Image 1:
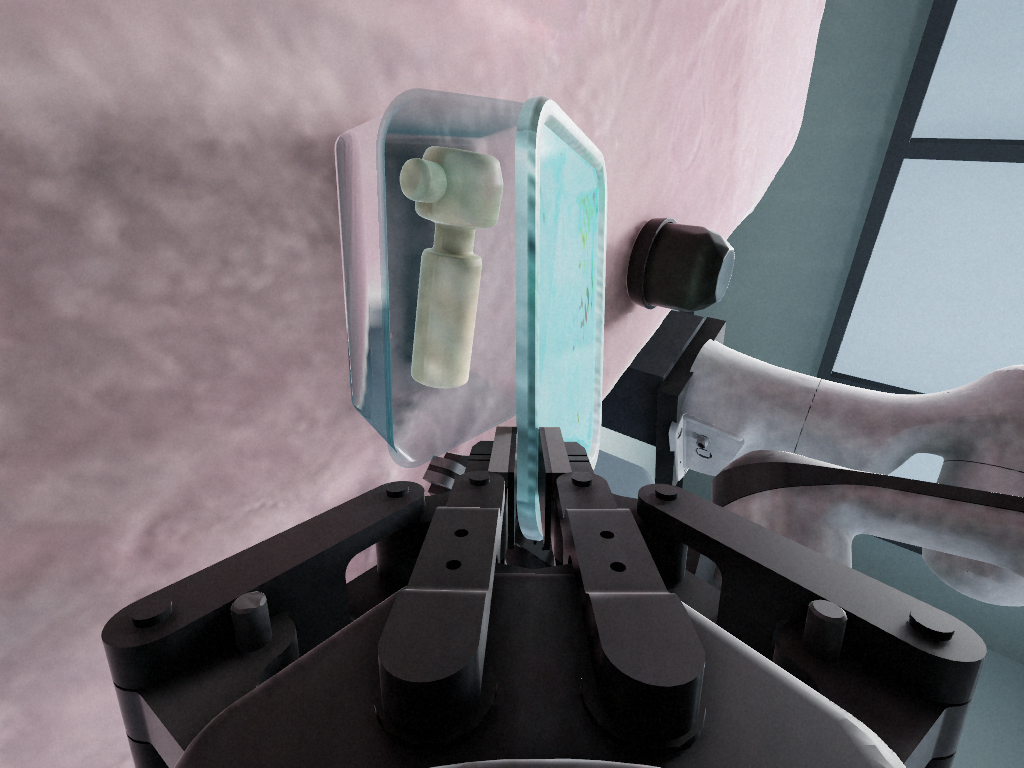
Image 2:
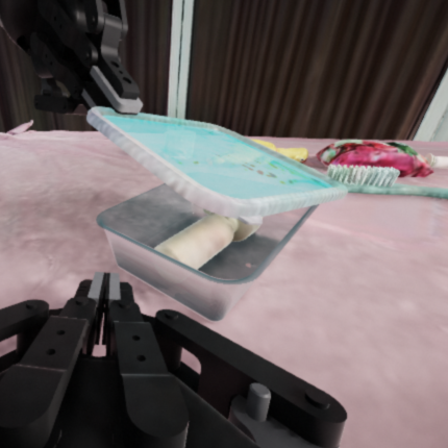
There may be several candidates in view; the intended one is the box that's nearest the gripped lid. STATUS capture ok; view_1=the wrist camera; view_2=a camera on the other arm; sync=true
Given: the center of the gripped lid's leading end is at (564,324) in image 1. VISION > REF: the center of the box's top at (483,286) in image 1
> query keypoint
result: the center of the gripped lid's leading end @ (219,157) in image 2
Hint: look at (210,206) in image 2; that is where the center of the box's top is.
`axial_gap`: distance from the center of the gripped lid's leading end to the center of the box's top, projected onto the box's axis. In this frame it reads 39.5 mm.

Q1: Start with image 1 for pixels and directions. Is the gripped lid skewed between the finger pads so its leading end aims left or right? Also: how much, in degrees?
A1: 70.1° left

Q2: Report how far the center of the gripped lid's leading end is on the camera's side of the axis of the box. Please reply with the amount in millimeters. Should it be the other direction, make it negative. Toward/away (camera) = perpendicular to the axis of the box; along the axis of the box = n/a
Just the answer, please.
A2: -8

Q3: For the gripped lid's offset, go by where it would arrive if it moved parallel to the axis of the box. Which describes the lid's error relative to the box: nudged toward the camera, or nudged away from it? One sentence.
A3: It's nudged away from the camera.

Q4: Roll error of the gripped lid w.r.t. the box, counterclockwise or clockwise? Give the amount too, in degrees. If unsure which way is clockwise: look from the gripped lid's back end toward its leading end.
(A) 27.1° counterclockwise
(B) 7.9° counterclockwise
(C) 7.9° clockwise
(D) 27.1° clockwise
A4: C

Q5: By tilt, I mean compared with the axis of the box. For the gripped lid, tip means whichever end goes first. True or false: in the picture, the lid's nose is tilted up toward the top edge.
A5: False

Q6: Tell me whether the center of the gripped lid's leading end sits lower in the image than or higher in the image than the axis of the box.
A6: lower

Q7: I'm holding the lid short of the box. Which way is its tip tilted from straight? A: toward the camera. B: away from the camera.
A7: A

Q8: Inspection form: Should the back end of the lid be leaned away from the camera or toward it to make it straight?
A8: The back end should be leaned 13.4° toward the camera.
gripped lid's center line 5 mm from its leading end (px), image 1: (576,325)
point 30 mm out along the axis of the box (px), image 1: (539,300)
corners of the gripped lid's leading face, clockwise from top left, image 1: (509,58), (596,159), (591,455), (517,568)
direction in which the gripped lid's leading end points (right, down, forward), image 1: [-0.93, -0.05, 0.35]
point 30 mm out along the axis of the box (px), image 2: (216,167)
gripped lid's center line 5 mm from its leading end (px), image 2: (223,149)
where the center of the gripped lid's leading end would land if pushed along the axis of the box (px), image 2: (211,213)
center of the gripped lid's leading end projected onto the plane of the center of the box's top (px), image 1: (491,305)
